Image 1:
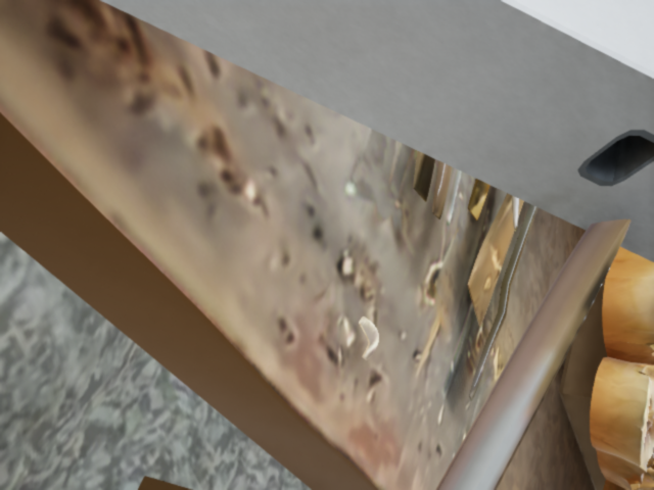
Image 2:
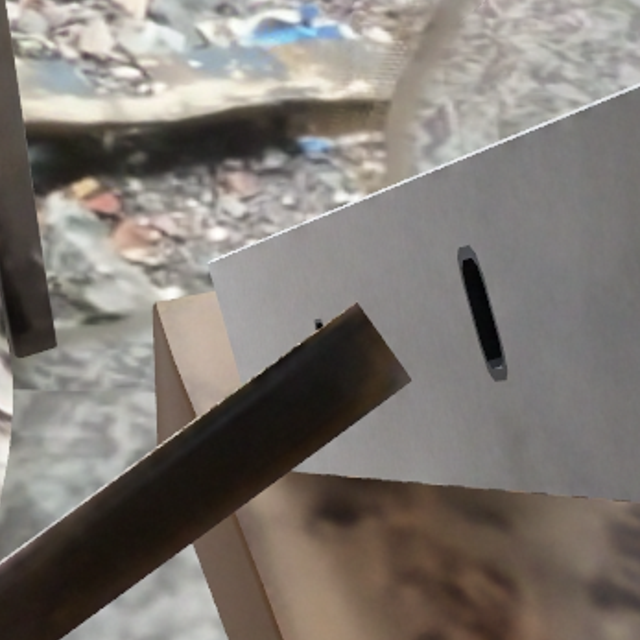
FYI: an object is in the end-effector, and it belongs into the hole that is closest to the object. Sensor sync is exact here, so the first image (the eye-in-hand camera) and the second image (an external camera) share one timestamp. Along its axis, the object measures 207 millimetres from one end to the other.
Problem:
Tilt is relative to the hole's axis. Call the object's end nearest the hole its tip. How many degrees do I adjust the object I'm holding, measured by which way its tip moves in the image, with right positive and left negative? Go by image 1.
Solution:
-17°
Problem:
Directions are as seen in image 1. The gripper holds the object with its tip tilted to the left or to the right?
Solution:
The tip is tilted to the right.
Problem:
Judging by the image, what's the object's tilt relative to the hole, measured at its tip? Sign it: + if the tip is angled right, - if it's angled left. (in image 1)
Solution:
17°
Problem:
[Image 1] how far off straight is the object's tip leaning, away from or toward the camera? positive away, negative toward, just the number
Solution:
-14°
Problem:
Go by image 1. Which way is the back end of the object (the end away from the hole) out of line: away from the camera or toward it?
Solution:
Away from the camera
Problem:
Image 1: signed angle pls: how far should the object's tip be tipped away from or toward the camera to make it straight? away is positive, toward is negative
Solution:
+14°
